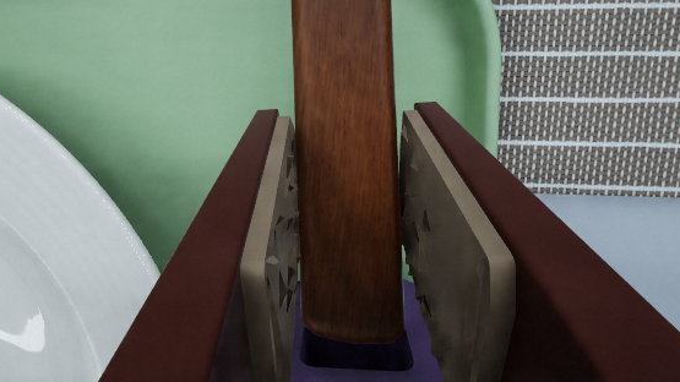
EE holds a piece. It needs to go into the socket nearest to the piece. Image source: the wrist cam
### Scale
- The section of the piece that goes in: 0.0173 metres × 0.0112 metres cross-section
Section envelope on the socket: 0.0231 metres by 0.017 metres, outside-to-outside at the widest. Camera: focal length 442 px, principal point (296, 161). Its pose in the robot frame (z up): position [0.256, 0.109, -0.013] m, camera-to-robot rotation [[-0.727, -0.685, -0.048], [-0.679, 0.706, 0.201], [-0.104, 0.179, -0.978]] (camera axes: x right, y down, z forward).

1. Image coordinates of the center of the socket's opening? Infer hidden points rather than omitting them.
(354, 343)
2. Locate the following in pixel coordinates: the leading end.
(355, 332)
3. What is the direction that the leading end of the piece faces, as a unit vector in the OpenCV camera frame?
[0.05, 0.99, 0.14]
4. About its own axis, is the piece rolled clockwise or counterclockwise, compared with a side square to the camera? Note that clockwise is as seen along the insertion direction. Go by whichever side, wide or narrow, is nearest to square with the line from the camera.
clockwise
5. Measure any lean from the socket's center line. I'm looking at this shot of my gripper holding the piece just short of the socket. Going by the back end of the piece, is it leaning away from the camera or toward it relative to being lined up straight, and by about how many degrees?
Away from the camera, 2°
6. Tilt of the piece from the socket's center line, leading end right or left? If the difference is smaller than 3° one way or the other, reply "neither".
neither
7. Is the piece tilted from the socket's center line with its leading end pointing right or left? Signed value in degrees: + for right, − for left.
1
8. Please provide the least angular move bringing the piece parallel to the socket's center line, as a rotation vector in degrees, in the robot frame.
[-1, -1, 0]
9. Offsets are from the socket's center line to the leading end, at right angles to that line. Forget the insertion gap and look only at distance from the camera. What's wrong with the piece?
Too close to the camera.
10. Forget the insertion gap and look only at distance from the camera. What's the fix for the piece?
Move it away from the camera.
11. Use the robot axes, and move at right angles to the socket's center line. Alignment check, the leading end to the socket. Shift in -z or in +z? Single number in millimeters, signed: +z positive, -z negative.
-16
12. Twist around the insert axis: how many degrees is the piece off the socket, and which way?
8°, clockwise
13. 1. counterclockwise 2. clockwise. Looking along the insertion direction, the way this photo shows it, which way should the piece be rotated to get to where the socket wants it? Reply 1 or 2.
1
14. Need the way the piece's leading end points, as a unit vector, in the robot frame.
[-0.72, 0.69, 0.03]
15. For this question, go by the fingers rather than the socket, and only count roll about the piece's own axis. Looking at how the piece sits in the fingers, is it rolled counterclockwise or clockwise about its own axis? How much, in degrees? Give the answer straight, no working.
clockwise, 13°
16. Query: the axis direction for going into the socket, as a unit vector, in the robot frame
[-0.72, 0.70, 0.00]
